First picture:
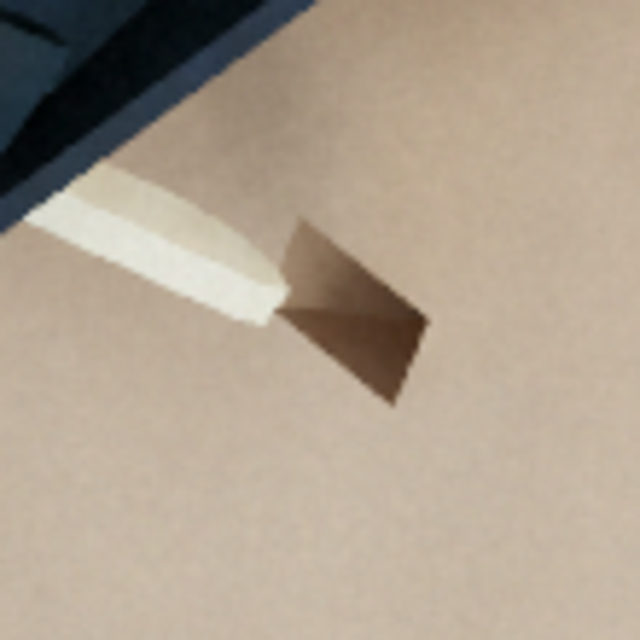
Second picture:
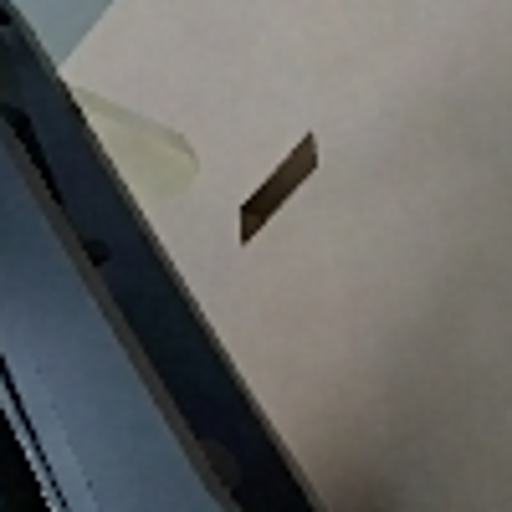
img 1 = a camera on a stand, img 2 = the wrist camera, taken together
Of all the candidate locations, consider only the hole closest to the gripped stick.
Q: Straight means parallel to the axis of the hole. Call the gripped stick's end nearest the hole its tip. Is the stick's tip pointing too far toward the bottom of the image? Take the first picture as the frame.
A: Yes
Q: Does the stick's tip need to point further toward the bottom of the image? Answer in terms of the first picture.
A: No
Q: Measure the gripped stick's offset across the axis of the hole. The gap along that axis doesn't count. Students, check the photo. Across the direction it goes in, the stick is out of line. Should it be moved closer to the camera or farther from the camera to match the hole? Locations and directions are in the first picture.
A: Farther
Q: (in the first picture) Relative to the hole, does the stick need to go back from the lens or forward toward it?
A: Back from the lens, 2 mm.
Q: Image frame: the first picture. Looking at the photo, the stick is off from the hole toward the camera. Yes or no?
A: Yes
